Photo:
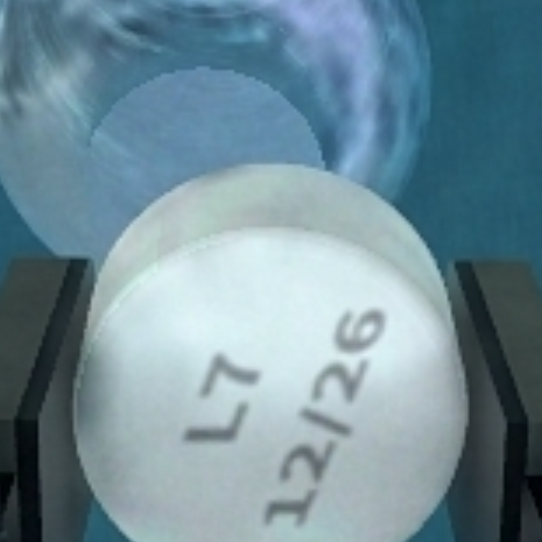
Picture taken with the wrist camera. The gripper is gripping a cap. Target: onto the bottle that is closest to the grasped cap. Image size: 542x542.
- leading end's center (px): (270, 336)
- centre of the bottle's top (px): (205, 186)
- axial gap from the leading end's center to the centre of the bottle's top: 35 mm
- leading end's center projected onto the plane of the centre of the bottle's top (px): (258, 207)
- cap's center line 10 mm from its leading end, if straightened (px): (274, 383)
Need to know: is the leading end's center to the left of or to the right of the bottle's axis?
right
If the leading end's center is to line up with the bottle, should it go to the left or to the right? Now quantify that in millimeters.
6 mm left
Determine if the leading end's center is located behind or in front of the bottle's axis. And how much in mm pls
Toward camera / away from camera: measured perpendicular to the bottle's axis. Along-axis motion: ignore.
3 mm behind
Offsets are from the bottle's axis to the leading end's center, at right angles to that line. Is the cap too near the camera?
No
